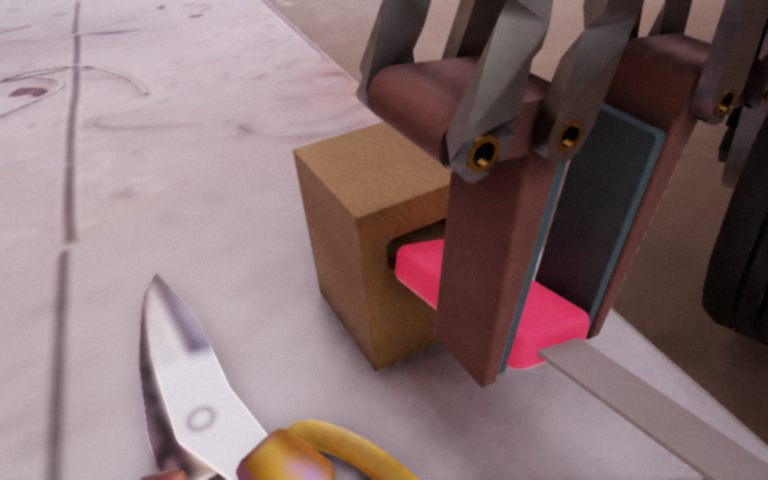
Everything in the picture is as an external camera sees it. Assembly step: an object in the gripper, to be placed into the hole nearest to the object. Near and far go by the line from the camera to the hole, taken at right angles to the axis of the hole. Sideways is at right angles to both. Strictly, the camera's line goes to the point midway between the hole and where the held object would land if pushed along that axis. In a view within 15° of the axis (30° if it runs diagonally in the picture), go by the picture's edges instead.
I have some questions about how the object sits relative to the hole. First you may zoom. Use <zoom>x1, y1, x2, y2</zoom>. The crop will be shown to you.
<zoom>300, 80, 700, 480</zoom>
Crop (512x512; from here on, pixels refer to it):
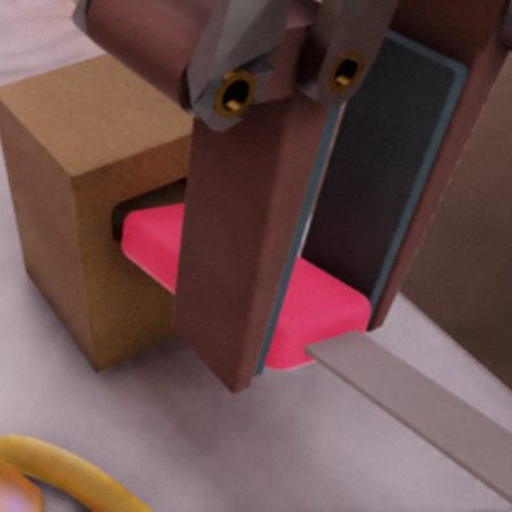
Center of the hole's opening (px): (161, 206)
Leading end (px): (160, 222)
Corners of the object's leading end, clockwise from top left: (121, 210), (200, 198), (195, 233), (117, 248)
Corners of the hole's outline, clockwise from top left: (109, 206), (208, 168), (208, 207), (113, 245)
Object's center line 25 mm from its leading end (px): (222, 265)
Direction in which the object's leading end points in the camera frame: [-0.51, -0.37, 0.78]
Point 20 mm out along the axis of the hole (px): (206, 250)
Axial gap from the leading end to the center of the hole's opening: 1.4 mm

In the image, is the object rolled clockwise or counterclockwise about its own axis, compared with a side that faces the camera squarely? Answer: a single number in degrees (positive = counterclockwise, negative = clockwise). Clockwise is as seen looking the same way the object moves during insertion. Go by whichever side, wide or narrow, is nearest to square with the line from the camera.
35

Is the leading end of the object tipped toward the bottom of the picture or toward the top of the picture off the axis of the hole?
Down

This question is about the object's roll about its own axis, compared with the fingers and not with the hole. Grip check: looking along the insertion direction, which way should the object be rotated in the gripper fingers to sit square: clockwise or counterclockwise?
Counterclockwise

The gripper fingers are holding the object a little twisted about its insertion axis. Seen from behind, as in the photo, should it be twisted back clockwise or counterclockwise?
Counterclockwise

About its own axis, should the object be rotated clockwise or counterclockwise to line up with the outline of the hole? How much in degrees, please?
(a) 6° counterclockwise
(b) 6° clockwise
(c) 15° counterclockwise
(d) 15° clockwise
c

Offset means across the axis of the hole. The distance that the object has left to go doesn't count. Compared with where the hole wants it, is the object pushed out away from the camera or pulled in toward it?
Pushed out
